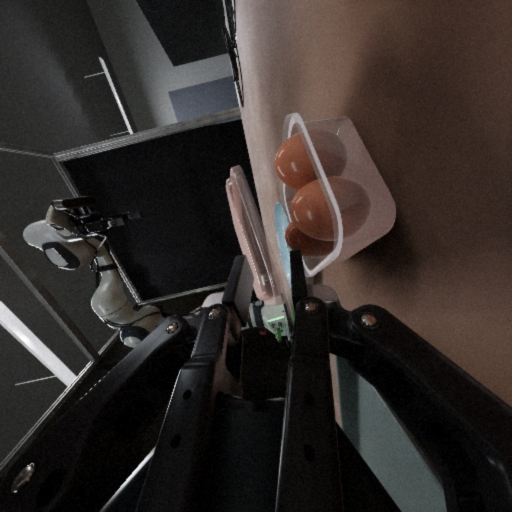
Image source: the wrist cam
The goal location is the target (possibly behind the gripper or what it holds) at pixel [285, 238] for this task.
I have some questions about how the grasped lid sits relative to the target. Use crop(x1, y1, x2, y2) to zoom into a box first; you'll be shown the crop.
crop(160, 100, 410, 350)
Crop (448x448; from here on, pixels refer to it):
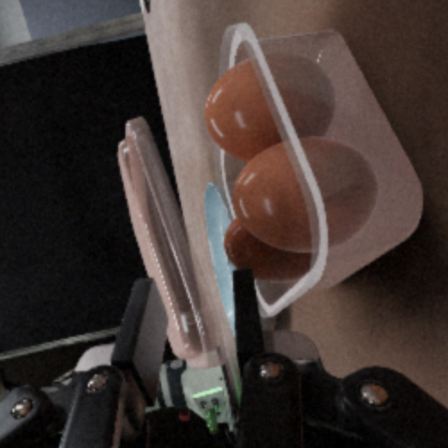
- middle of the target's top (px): (225, 248)
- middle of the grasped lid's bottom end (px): (174, 260)
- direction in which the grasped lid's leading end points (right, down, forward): [0.95, -0.29, 0.11]
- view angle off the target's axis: 80°
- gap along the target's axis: 2.6 cm
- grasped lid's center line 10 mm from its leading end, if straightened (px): (153, 264)

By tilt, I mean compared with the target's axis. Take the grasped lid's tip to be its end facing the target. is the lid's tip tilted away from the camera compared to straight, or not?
yes

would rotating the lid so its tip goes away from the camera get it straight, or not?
no

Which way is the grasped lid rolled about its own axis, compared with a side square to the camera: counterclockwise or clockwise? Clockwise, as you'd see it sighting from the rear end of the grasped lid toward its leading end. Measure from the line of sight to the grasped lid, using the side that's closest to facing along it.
counterclockwise

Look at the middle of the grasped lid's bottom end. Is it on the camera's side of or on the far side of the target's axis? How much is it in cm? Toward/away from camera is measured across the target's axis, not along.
Hard to tell from this view: somewhere between 2.1 cm to the camera's side and 0.0 cm. A closer look or another angle would help.

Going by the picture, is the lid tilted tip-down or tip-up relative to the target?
tip-up

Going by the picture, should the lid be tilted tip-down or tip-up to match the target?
tip-down
